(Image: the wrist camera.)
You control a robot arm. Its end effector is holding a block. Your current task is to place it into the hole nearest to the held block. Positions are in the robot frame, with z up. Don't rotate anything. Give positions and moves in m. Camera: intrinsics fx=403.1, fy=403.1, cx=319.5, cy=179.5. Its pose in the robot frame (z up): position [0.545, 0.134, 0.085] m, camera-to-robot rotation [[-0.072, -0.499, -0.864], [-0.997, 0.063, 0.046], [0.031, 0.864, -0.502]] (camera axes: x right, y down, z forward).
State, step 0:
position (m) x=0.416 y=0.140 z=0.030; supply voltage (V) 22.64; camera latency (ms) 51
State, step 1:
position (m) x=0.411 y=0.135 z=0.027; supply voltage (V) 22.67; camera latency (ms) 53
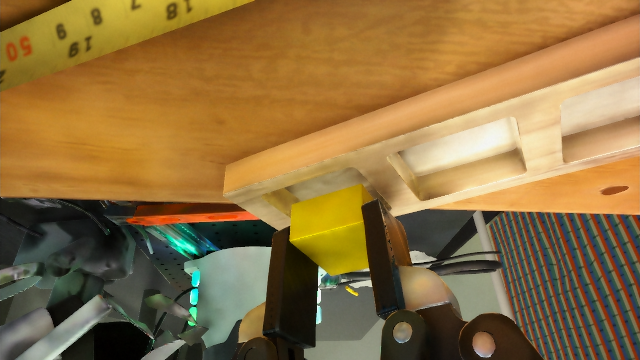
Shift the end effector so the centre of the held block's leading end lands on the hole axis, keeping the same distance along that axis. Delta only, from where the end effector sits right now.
x=0.000 y=0.006 z=0.000

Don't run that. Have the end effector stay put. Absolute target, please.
x=0.411 y=0.135 z=0.027
